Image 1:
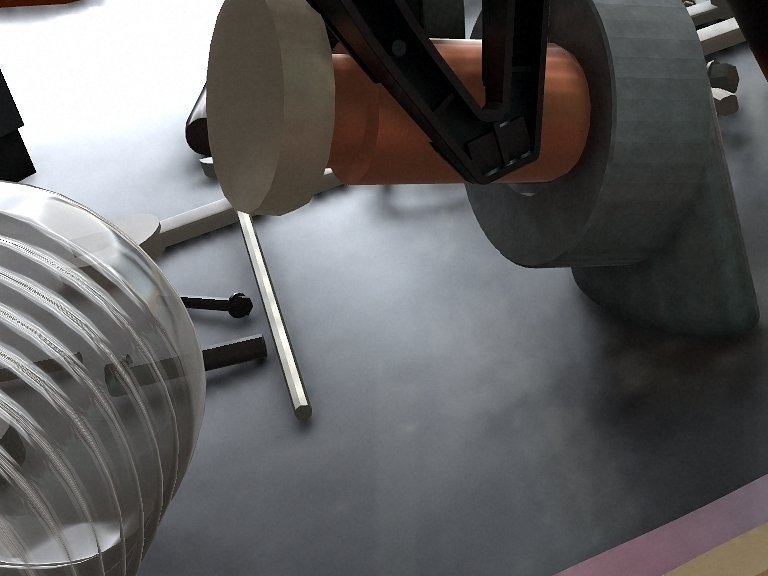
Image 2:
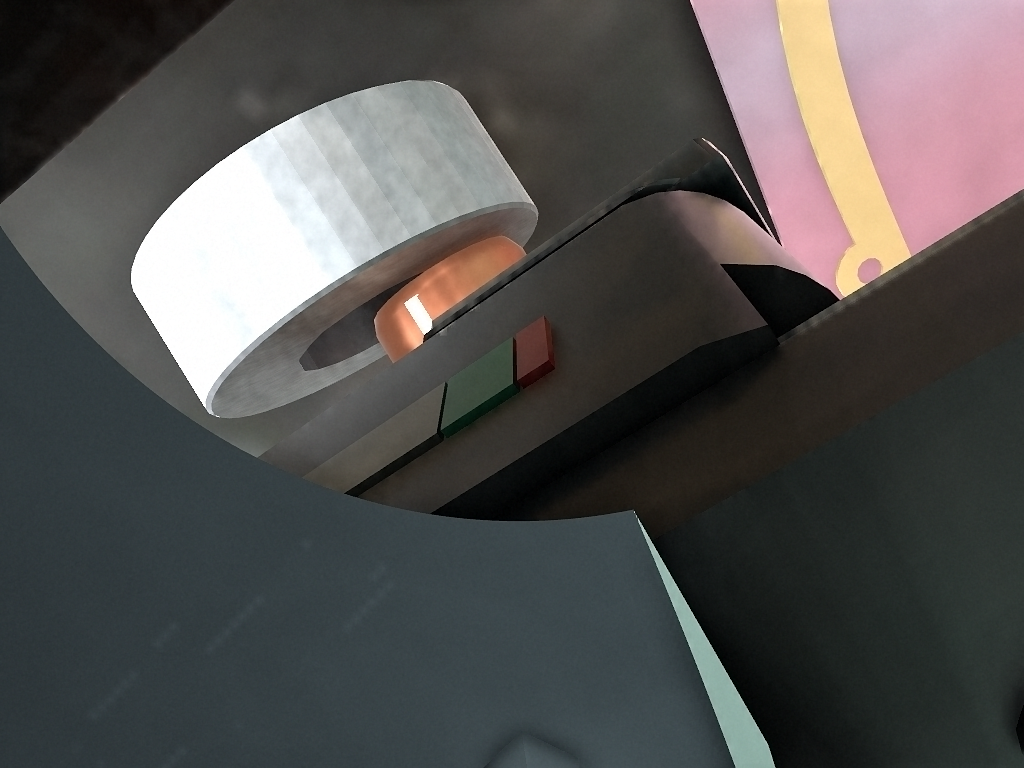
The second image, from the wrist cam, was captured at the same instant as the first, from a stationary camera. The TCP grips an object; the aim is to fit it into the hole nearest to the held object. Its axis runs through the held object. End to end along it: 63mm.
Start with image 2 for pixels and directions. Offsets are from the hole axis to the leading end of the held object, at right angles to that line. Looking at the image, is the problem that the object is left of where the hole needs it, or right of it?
It's right of it.

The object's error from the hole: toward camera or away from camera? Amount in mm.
Toward camera, 5 mm.

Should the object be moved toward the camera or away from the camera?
away from the camera

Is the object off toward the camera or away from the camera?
toward the camera
